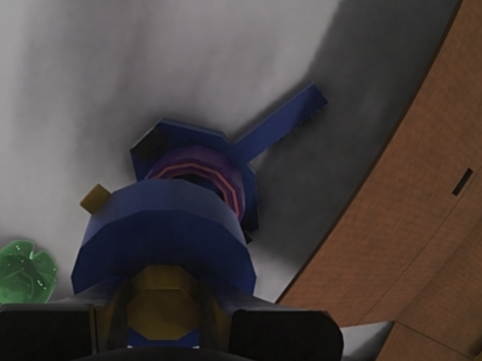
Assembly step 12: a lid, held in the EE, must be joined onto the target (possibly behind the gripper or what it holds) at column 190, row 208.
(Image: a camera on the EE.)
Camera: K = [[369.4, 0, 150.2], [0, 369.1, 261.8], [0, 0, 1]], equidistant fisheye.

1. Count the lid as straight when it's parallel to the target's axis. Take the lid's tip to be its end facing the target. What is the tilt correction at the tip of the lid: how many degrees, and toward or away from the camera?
3° toward the camera
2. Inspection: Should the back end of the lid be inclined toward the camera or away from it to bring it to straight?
The back end should be inclined 3° away from the camera.
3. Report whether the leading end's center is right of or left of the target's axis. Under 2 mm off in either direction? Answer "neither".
left
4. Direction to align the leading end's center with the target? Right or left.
right
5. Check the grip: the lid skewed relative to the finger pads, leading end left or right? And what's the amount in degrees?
0°
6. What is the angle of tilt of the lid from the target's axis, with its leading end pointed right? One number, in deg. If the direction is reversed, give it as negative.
-11
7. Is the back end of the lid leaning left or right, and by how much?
Right, 11°
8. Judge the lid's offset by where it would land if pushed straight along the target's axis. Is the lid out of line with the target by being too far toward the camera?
Yes
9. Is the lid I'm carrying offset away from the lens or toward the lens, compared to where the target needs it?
It's offset toward the lens.
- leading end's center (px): (163, 252)
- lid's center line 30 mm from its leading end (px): (163, 298)
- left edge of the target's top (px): (139, 191)
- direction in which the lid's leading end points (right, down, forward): [0.03, -0.59, 0.81]
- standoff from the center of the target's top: 60.1 mm
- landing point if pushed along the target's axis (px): (184, 193)
